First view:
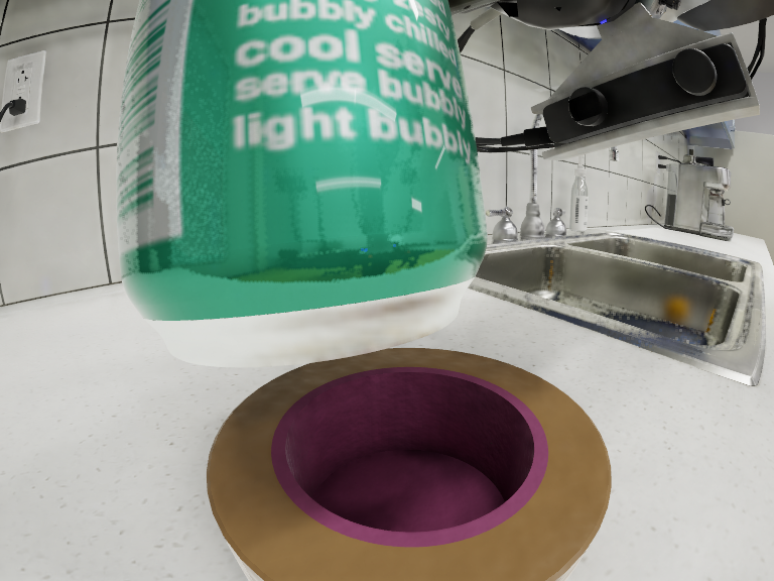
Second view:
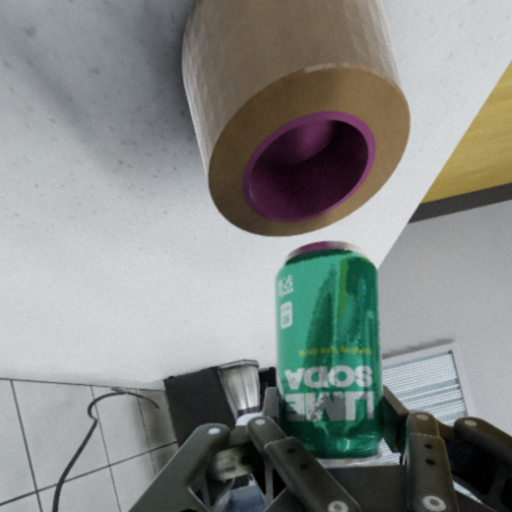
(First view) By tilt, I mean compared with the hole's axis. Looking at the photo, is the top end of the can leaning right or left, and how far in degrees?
Left, 4°
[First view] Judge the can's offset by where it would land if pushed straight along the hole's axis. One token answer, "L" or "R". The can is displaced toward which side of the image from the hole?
L
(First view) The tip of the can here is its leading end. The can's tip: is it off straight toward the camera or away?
Toward, by 11°.
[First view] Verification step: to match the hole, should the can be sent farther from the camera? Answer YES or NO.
YES
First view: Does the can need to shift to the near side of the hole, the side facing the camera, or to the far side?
far
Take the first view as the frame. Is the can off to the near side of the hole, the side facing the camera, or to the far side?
near
